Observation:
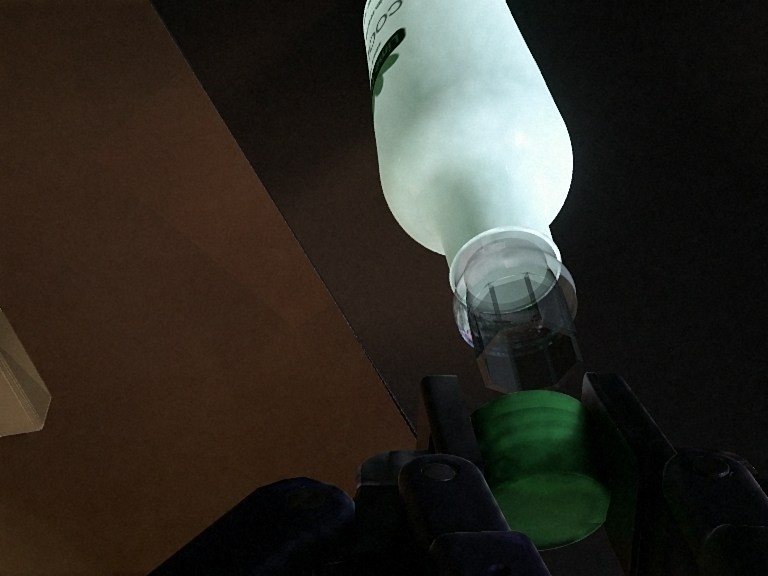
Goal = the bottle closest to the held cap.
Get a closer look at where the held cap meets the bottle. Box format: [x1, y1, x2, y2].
[360, 200, 680, 520]
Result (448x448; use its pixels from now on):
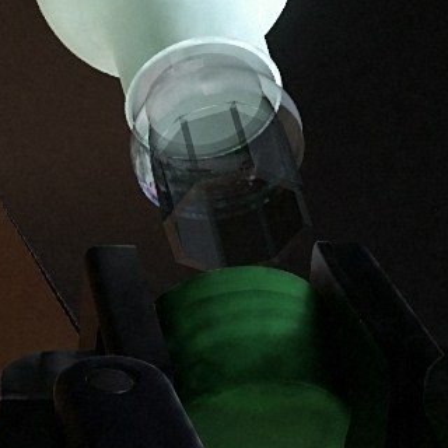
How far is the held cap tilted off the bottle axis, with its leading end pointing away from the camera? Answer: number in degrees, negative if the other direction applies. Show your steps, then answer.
If it were straight, the held cap would be seen about 51° from end-on
It's seen about 54° from end-on
Its tail end leans 54 - 51 = 3° away from the camera, so its leading end points towards the camera
Final answer: -3
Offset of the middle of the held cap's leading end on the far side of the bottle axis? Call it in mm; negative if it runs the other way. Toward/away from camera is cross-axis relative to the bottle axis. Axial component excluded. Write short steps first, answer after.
Leading end at x=231, y=325, bottle at x=238, y=224
Gap along the axis ≈ 14.9 mm
Pushed straight on, it lands at x=211, y=243
Its miss has a component of 12.7 px away from the camera
Scale that way ≈ 4.98 px/mm
Offset = 12.7 / 4.98 = 2.6 mm
Final answer: 2.6
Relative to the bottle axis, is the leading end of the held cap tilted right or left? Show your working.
Leading end at x=231, y=325
10 mm back along its center line: x=243, y=389
If it were straight, that would be at x=246, y=386
The difference has a component of 3.6 px left
At about 8.04 px/mm, that's 3.6 / 8.04 = 0.4 mm
Its tail end leans asin(0.4 / 10) = 2° that way, so its leading end points right
Final answer: Right
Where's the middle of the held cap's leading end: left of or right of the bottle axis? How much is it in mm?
Left, 4.3 mm
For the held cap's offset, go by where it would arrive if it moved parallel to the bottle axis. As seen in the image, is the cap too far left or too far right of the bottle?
Too far left
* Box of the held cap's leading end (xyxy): [135, 261, 328, 381]
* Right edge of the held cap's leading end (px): x=329, y=305
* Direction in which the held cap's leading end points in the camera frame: [-0.04, -0.69, 0.72]
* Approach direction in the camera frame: [-0.07, -0.64, 0.76]
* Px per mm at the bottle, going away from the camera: 5.0
